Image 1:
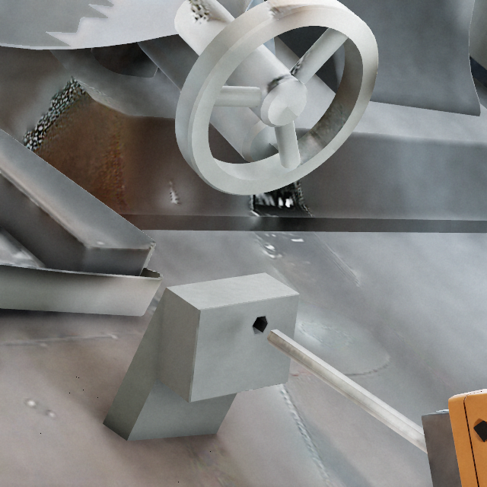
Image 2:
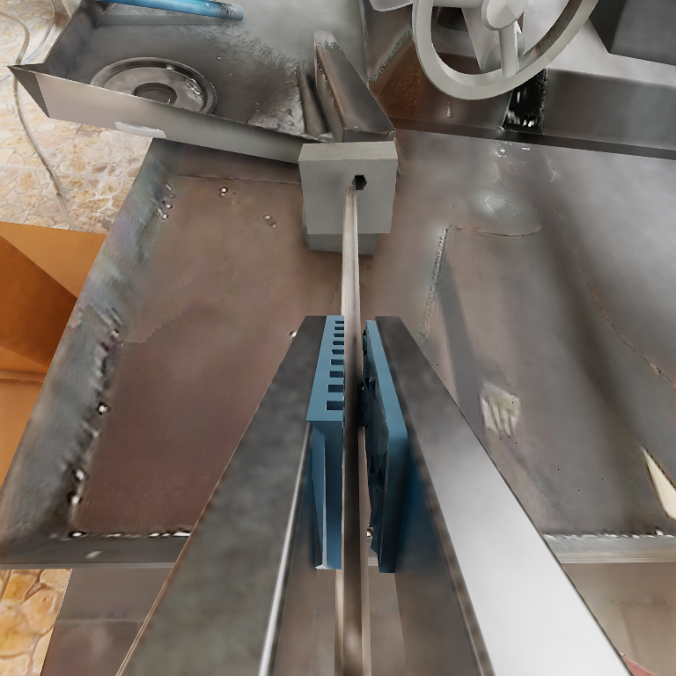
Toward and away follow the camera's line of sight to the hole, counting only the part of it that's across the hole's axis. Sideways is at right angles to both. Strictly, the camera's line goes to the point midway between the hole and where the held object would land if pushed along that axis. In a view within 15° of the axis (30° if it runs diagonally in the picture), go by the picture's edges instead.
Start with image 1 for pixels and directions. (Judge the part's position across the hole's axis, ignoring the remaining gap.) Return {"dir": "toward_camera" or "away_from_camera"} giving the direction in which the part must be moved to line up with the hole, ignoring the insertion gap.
{"dir": "away_from_camera"}
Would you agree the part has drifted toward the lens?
Yes
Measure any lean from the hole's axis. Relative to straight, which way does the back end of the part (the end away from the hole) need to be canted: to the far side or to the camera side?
Camera side
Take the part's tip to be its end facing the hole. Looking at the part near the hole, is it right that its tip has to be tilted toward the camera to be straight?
No
